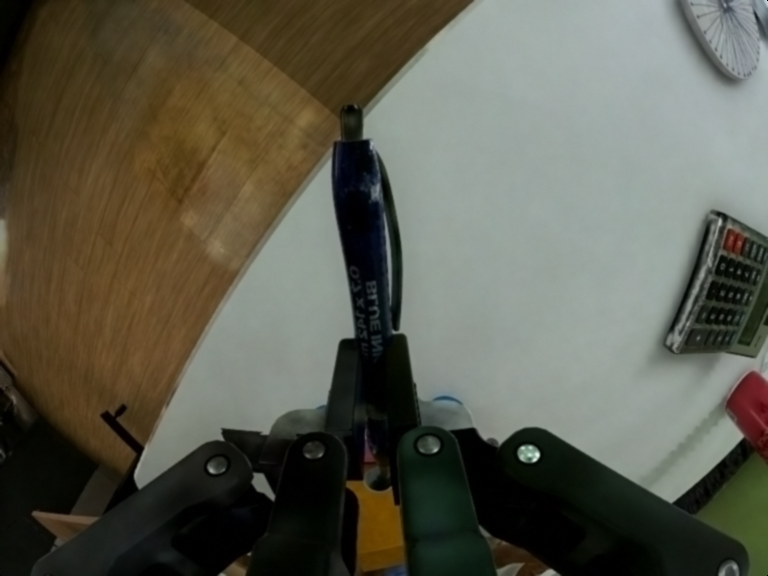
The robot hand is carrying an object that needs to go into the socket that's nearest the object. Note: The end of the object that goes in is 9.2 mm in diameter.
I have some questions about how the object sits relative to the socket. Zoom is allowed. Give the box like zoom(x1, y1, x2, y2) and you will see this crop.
zoom(340, 430, 440, 530)
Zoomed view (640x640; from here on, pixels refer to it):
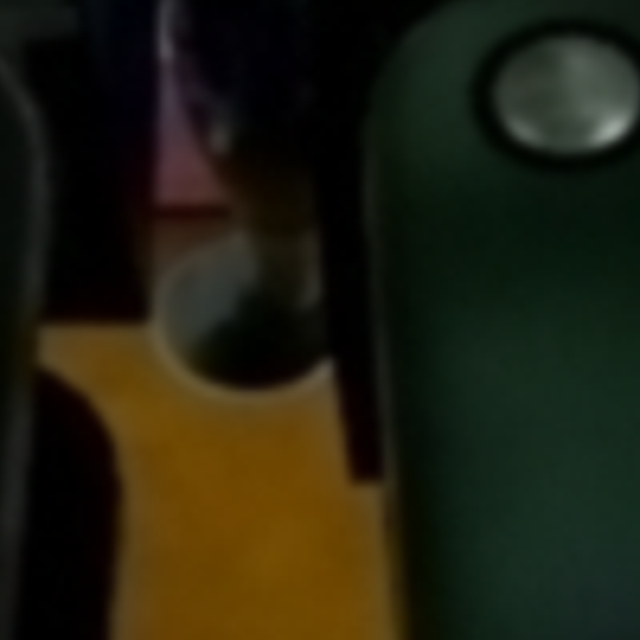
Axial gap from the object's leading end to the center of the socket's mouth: 4.6 mm
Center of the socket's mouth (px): (254, 314)
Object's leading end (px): (297, 296)
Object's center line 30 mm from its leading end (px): (274, 72)

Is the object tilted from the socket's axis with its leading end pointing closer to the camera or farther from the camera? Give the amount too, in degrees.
Farther, 4°

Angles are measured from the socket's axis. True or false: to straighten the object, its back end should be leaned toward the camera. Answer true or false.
false

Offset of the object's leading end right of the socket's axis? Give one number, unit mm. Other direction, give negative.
+3.2

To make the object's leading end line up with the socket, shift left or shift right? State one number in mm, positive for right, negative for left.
-3.2
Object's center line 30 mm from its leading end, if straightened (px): (271, 43)
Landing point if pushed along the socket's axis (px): (300, 327)
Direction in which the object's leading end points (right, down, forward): [0.05, 0.87, 0.49]

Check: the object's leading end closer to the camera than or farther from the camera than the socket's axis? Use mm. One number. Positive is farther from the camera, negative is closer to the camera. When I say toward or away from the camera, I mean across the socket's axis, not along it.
-1.6

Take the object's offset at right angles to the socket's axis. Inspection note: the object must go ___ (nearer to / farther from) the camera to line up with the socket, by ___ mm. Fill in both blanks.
Farther from, 1.6 mm
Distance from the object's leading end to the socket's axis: 3.6 mm
